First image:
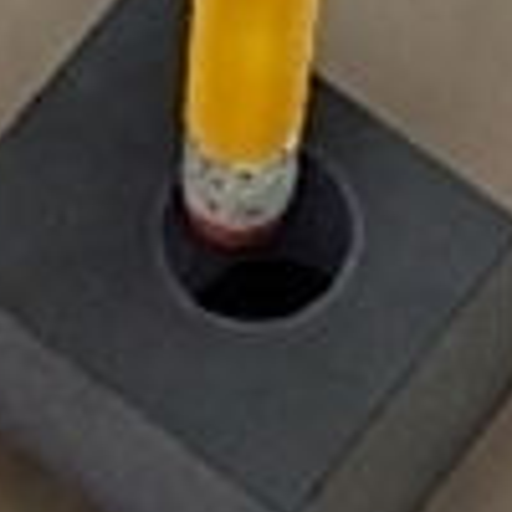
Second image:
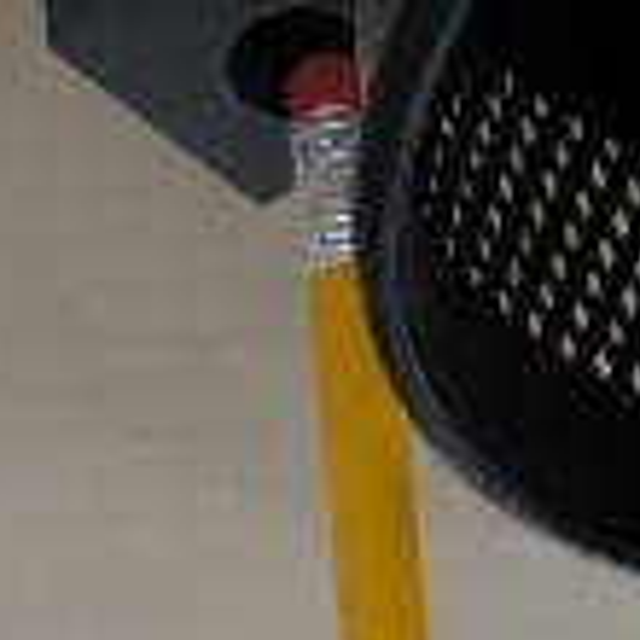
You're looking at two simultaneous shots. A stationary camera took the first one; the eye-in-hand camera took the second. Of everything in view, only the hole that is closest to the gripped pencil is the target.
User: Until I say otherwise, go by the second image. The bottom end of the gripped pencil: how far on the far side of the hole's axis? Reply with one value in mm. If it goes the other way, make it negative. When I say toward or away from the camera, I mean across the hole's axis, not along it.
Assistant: -1

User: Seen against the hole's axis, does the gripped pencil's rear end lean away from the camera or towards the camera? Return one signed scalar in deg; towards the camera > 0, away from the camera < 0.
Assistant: -4

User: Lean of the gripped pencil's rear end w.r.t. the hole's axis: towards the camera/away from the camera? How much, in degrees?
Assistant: 4° away

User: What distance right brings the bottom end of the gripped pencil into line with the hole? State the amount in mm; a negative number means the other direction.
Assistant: -2

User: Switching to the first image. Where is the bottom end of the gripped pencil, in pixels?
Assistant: (236, 199)

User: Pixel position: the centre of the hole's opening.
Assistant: (256, 230)

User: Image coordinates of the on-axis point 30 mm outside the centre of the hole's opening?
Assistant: (239, 78)

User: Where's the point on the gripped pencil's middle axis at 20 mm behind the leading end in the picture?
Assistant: (246, 95)

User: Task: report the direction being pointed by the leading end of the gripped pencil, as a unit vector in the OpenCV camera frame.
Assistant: [-0.14, 0.42, 0.89]

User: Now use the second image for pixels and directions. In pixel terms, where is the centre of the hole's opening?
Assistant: (302, 66)

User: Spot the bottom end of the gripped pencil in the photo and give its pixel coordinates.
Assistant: (328, 75)

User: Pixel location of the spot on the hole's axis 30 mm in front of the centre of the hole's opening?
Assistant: (341, 425)

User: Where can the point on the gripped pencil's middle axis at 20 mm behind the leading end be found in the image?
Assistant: (353, 325)

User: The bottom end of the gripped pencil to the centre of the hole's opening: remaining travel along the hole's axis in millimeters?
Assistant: 1 mm

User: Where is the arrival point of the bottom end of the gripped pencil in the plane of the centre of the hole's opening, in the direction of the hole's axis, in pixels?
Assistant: (326, 58)

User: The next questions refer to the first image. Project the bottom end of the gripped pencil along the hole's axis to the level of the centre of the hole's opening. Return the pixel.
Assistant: (237, 206)
